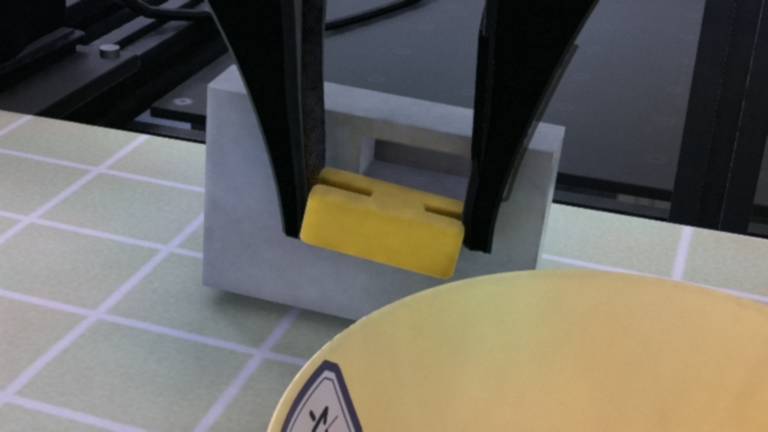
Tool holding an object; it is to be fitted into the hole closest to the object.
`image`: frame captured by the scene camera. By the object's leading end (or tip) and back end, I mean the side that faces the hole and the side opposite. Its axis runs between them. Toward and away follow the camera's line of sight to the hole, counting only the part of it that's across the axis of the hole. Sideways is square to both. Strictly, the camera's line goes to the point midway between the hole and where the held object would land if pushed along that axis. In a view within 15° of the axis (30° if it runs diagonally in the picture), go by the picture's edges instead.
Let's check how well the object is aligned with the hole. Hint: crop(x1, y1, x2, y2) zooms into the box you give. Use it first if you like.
crop(230, 10, 560, 340)
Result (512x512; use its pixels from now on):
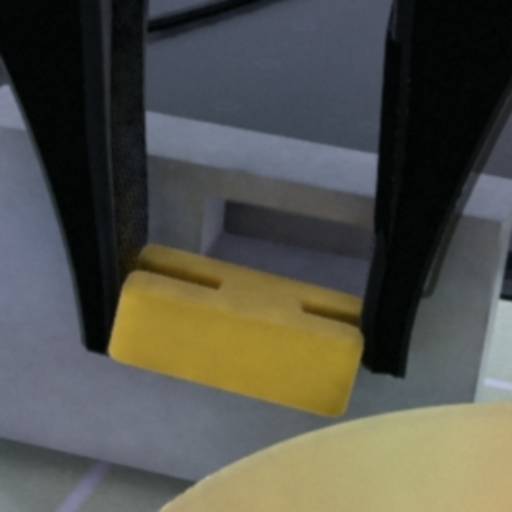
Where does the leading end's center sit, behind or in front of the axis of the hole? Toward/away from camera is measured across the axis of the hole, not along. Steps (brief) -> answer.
Leading end at (249, 303), hole at (311, 251)
Gap along the axis ≈ 16.1 mm
Pushed straight in, it lands at (276, 261)
Its miss has a component of 26.1 px away from the viewer
Scale that way ≈ 5.8 px/mm
Offset = 26.1 / 5.8 = 4.5 mm
Answer: behind
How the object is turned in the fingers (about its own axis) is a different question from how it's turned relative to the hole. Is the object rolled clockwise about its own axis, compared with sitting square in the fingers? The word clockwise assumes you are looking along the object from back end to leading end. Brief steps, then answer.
Across its leading end, its midline runs from (140, 274) to (359, 332)
Square in the fingers, that would run from (137, 295) to (362, 311)
So it's rolled about 11° clockwise
Answer: yes
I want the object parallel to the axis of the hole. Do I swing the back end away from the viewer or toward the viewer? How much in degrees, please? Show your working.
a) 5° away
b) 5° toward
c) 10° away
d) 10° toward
If it were straight, the object would be seen about 29° from end-on
It's seen about 19° from end-on
Its back end leans 29 - 19 = 10° toward the viewer, so its leading end points away from the viewer
Answer: c
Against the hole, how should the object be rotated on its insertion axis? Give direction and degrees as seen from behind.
Anticlockwise 7°
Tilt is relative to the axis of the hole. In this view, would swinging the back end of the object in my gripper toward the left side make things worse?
No
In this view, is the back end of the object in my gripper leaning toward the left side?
No
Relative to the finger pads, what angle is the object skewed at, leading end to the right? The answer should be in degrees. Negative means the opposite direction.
-1
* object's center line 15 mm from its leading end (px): (239, 336)
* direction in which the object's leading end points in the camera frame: [0.10, -0.31, 0.94]
